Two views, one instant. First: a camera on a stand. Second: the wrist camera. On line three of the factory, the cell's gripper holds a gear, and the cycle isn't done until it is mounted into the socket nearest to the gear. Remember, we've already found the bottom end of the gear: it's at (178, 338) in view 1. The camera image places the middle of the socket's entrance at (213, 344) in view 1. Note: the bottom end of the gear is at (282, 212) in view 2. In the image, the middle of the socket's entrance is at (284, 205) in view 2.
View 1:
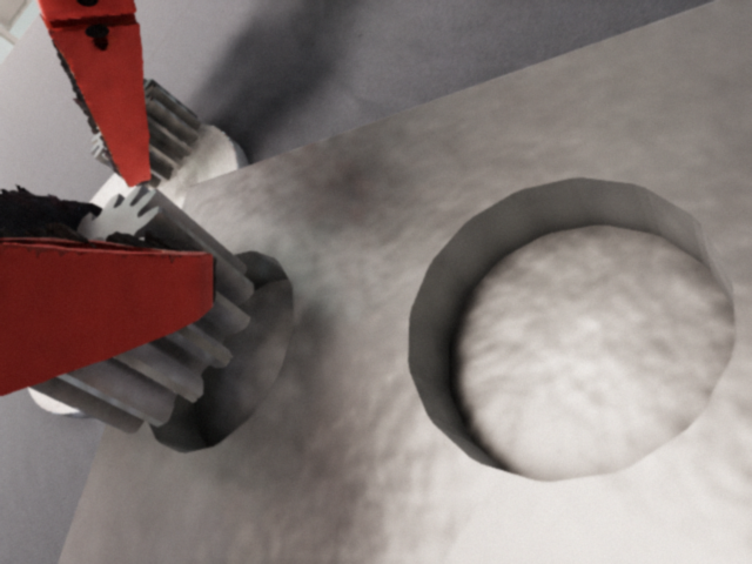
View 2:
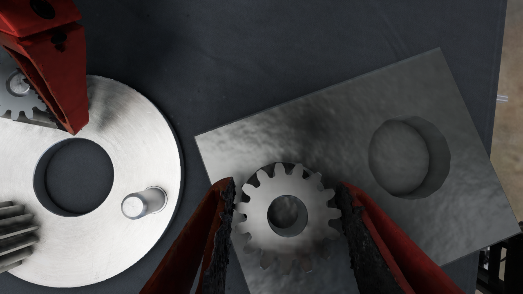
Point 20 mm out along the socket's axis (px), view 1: (135, 309)
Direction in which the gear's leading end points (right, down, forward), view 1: [0.52, 0.56, 0.65]
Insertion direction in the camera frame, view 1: [0.55, 0.42, 0.72]
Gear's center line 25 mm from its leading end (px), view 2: (287, 215)
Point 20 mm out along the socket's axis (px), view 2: (290, 213)
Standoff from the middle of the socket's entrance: 7 mm
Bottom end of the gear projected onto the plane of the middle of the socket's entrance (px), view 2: (280, 209)
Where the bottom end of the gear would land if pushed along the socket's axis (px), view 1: (205, 350)

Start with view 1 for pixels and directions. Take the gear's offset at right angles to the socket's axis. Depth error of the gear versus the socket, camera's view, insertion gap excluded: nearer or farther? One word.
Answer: farther

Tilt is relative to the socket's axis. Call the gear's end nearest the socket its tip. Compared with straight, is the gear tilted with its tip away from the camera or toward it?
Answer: It's tilted with its tip toward the camera.

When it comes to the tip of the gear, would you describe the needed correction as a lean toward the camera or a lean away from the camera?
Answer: Away

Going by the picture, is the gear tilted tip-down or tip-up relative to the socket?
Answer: tip-down

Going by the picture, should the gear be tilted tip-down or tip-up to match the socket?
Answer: tip-up
